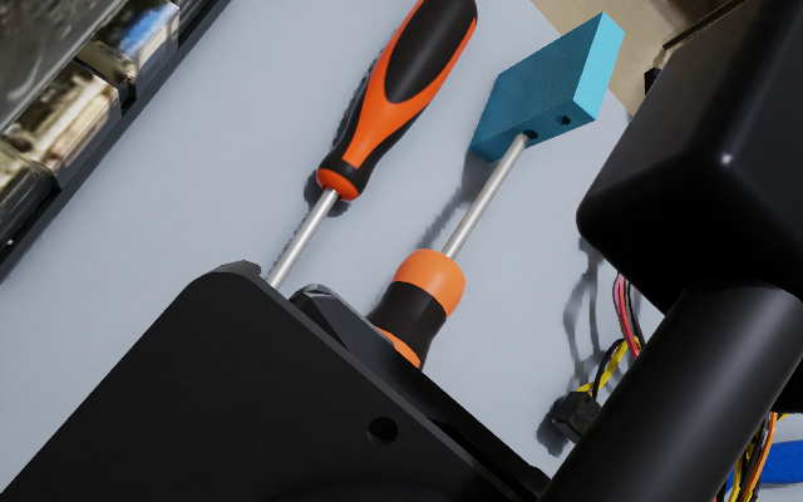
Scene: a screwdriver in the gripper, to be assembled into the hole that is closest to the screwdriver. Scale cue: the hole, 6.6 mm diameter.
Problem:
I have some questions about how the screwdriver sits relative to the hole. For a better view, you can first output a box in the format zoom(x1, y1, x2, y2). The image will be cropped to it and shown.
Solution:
zoom(460, 80, 590, 210)
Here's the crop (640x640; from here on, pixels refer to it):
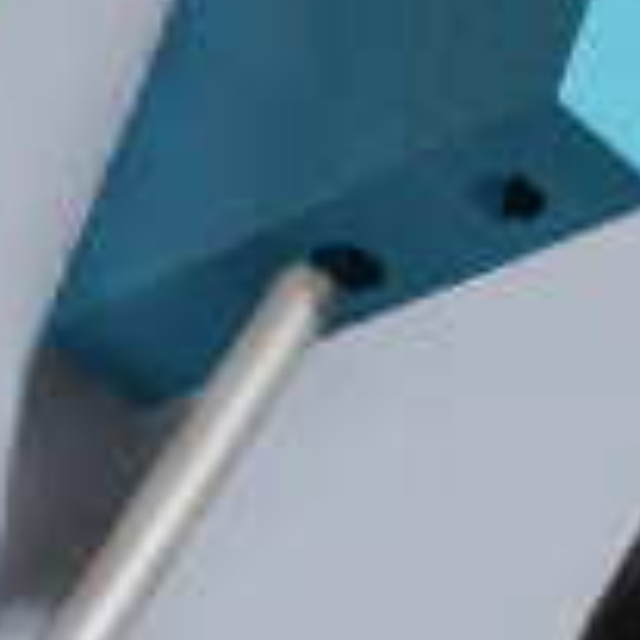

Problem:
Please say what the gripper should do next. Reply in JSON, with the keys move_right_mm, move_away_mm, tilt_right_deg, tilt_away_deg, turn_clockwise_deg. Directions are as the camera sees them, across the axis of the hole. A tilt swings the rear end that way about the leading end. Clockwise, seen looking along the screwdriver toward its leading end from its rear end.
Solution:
{"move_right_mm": 2.5, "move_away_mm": 2.9, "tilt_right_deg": 9, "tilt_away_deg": 14, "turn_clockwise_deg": 0}

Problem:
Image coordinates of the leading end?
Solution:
[307, 289]

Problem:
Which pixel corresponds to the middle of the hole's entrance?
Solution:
[347, 267]

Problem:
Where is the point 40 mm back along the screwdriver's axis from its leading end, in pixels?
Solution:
[110, 598]

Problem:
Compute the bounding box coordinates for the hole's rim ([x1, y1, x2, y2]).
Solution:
[310, 243, 384, 291]

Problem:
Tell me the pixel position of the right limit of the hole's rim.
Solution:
[384, 279]

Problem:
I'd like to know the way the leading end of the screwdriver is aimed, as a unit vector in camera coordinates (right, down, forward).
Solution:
[0.49, -0.70, 0.52]

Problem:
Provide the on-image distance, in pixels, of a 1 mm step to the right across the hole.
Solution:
11.7

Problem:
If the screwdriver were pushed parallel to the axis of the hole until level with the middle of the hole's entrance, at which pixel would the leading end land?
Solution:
[326, 240]

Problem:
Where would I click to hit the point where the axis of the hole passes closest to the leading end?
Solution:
[329, 317]
